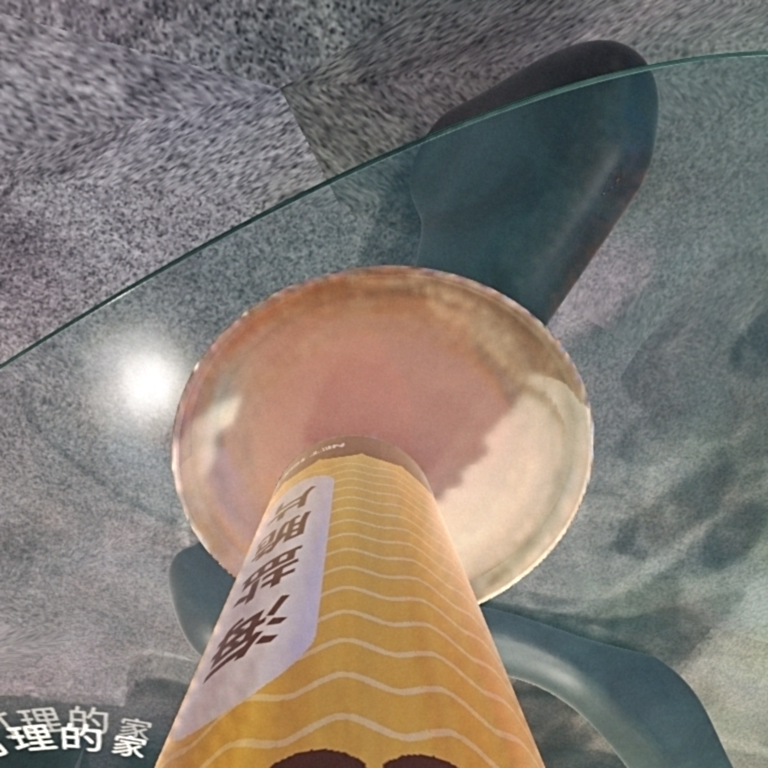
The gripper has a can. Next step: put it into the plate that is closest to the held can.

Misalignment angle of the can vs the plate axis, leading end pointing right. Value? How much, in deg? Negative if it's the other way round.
-1

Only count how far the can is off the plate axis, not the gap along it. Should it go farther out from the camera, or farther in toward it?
Farther out from the camera, 4.5 mm.

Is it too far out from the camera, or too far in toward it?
Too far in toward the camera, 4.5 mm.

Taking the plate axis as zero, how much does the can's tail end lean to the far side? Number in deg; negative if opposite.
-18
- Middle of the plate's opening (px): (385, 472)
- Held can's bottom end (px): (353, 515)
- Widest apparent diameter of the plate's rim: 411 px
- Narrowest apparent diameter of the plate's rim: 346 px
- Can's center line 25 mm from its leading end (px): (353, 537)
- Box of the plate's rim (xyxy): [178, 273, 587, 622]
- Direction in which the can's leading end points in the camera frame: [-0.05, -0.13, 0.99]

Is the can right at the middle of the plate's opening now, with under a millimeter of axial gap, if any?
No
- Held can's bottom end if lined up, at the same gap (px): (389, 522)
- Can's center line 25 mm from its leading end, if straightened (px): (353, 556)
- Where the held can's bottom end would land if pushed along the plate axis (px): (353, 465)
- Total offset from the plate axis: 15.6 mm
